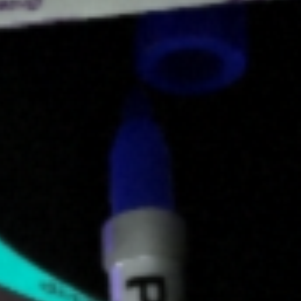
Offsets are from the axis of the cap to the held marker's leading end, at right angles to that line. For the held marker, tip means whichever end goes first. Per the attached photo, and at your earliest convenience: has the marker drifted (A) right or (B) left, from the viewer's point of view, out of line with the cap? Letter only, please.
B
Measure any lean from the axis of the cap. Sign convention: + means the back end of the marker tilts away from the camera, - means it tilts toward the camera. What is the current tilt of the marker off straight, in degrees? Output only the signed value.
-6
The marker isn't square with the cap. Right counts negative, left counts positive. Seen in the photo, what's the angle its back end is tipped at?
-5°
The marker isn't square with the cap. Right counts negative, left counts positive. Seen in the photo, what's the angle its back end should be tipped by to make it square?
5°
